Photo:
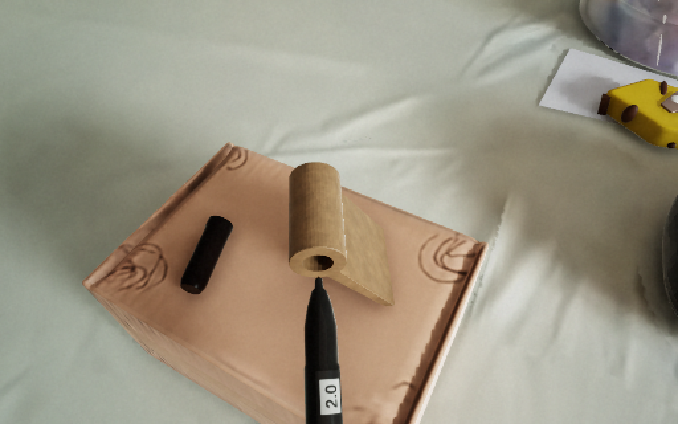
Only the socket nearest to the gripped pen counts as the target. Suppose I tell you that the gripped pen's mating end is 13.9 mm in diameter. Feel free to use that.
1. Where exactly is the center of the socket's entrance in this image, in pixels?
(317, 263)
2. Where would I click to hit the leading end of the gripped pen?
(318, 276)
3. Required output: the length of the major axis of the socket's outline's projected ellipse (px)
32 px
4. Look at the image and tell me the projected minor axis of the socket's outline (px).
16 px
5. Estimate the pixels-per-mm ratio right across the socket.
2.1
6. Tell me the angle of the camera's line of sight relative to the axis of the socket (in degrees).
60 degrees
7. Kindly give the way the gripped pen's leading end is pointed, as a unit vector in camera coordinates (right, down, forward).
[-0.05, -0.94, 0.34]
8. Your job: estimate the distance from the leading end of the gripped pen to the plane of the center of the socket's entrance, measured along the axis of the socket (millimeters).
11.0 mm
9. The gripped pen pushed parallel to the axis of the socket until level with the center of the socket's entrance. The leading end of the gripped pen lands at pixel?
(317, 254)
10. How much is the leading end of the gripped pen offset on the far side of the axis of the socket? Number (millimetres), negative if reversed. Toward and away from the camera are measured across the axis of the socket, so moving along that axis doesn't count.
-7.8
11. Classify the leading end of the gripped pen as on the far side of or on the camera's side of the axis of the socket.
camera's side
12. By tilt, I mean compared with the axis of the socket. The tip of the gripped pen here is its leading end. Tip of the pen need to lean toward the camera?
No
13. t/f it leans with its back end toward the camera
false
